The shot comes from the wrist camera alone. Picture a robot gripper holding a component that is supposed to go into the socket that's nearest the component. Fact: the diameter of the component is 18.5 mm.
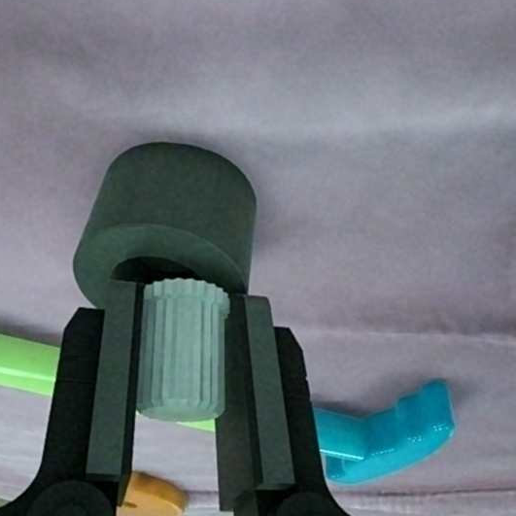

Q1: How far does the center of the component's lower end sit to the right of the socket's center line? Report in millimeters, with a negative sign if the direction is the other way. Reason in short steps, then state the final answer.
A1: Leading end at (183, 299), socket at (158, 289)
Gap along the axis ≈ 5.5 mm
Pushed straight in, it lands at (187, 278)
Its miss has a component of 25.6 px to the right
Scale that way ≈ 4.69 px/mm
Offset = 25.6 / 4.69 = 5.5 mm
=> 5.5

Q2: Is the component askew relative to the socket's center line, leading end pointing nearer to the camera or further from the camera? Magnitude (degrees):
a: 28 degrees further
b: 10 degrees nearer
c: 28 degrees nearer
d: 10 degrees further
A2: b

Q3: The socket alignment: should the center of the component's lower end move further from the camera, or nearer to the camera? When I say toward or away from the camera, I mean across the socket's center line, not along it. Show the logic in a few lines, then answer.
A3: Leading end at (183, 299), socket at (158, 289)
Gap along the axis ≈ 5.5 mm
Pushed straight in, it lands at (187, 278)
Its miss has a component of 17.0 px nearer to the camera
Scale that way ≈ 2.83 px/mm
Offset = 17.0 / 2.83 = 6.0 mm
=> Further

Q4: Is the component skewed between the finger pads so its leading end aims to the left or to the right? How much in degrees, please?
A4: 0 degrees

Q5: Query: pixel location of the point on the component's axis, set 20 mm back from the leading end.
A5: (179, 396)

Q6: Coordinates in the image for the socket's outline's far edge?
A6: (153, 316)

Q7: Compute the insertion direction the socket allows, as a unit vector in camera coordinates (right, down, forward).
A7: [0.16, -0.81, 0.56]

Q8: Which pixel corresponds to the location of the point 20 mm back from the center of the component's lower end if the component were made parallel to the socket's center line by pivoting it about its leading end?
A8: (165, 388)

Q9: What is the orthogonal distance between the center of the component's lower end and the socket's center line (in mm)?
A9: 8.1 mm

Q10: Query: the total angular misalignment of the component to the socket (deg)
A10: 13 degrees
